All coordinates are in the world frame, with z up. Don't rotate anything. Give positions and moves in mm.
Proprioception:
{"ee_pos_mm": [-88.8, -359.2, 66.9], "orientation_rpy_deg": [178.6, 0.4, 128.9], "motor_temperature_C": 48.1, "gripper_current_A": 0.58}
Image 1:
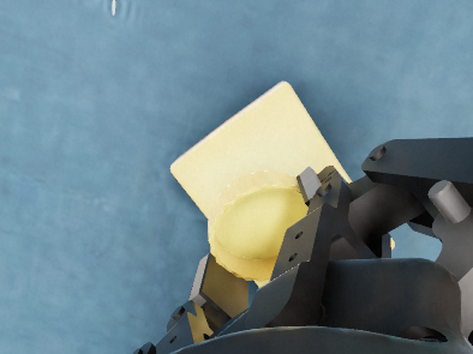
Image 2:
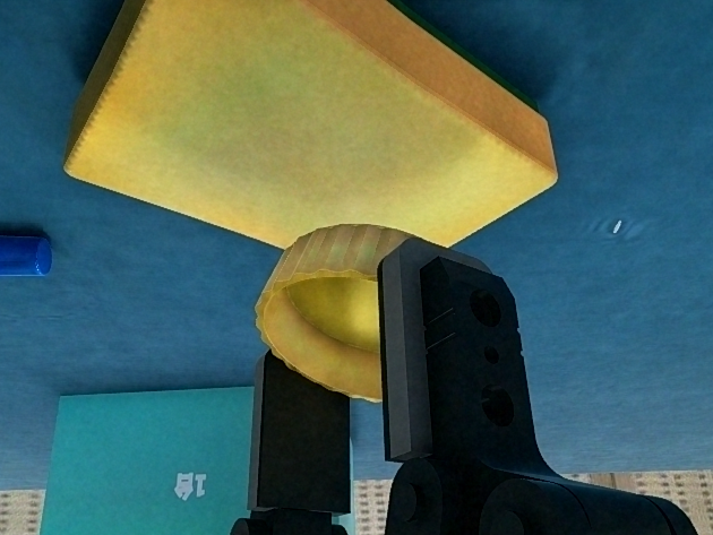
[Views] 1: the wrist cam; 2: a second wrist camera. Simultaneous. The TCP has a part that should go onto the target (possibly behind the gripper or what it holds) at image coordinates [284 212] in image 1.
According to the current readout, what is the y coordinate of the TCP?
-359.2
